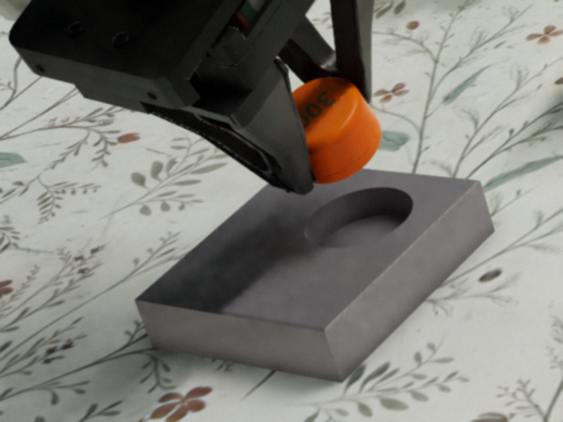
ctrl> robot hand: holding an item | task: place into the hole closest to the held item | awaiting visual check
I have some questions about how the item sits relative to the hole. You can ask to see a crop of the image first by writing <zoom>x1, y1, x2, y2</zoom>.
<zoom>290, 40, 520, 270</zoom>
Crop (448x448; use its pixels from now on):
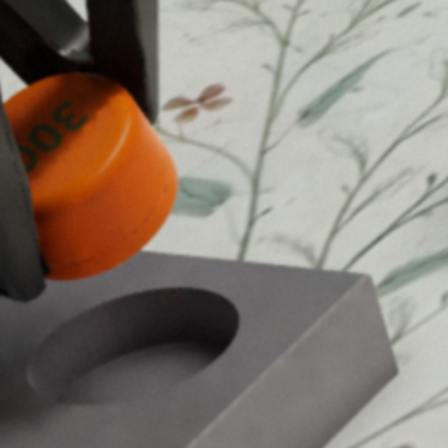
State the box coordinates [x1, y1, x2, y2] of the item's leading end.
[7, 133, 178, 281]
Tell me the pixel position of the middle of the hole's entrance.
(132,345)
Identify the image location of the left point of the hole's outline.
(27,378)
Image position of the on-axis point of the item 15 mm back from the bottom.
(53,149)
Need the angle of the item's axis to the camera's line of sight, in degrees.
47°
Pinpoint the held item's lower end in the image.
(92,206)
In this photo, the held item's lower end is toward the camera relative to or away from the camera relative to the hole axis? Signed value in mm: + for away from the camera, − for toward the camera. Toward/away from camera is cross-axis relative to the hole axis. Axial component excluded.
-2.1
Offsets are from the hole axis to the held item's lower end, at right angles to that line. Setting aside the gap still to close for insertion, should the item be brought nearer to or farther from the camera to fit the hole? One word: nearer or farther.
farther
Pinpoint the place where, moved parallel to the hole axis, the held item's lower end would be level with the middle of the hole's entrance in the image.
(138,349)
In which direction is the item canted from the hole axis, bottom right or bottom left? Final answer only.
right
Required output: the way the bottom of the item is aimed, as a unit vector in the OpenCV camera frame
[0.43, 0.59, 0.69]
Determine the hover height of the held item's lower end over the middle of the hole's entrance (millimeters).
27.4 mm
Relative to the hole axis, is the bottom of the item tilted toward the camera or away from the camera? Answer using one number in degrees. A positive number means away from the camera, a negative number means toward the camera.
18
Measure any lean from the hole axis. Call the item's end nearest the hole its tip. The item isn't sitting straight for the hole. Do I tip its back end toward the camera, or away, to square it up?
Away
